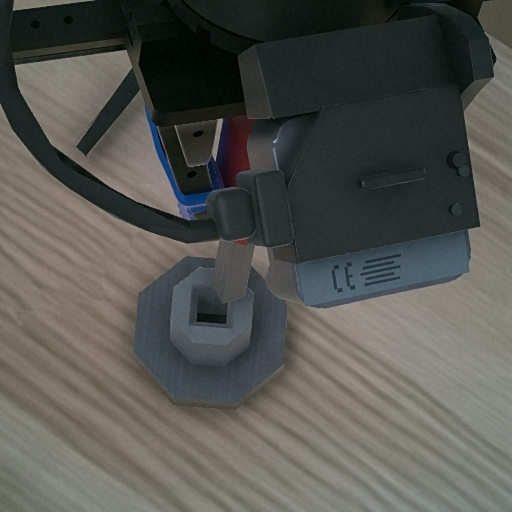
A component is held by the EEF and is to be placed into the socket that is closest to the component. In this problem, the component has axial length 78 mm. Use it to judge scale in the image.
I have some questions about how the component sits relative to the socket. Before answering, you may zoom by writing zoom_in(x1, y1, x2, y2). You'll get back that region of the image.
zoom_in(150, 220, 300, 370)
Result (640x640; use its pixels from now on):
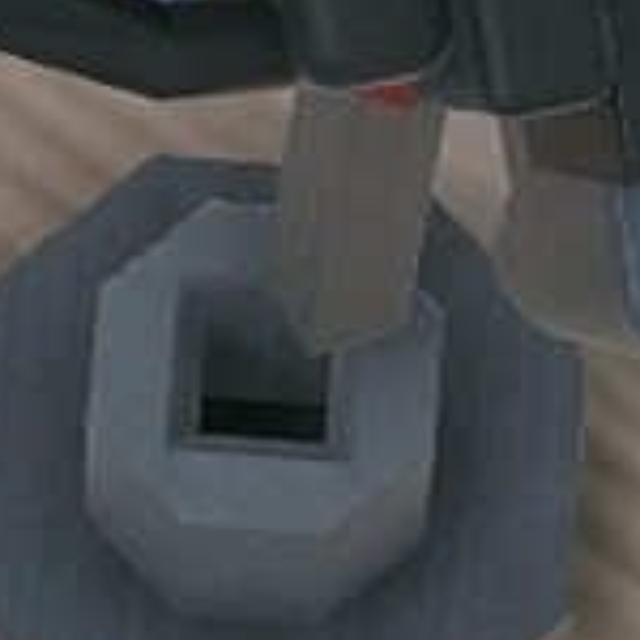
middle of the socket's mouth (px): [266, 367]
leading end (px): [329, 315]
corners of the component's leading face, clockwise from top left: [260, 291], [353, 263], [398, 339], [305, 368]
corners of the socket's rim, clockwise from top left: [186, 278], [359, 292], [346, 456], [172, 442]
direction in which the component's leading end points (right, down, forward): [-0.13, 0.63, 0.77]
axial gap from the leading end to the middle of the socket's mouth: 5 mm
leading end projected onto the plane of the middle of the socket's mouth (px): [327, 340]

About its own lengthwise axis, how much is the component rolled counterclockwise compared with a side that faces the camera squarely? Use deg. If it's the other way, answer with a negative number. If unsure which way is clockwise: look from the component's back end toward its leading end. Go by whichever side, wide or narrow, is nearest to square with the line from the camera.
34.8

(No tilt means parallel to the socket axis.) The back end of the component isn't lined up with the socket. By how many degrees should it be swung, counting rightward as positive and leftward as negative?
-4.1°

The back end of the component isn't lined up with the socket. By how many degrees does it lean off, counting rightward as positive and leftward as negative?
+4.1°

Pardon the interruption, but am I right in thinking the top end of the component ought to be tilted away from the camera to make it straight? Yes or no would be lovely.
No

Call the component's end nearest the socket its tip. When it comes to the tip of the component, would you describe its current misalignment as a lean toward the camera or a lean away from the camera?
Toward

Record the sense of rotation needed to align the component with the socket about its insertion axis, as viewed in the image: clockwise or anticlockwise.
clockwise

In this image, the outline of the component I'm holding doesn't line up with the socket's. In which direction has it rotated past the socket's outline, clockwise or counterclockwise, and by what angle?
Counterclockwise, 28.9°.

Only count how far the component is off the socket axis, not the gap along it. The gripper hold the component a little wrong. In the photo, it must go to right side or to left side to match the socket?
Left side

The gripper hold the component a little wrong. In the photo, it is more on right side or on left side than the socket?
Right side

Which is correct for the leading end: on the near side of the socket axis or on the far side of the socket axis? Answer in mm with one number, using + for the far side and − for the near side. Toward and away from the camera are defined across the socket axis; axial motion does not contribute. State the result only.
2

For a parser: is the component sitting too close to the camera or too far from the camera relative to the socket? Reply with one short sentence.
It is too far from the camera.
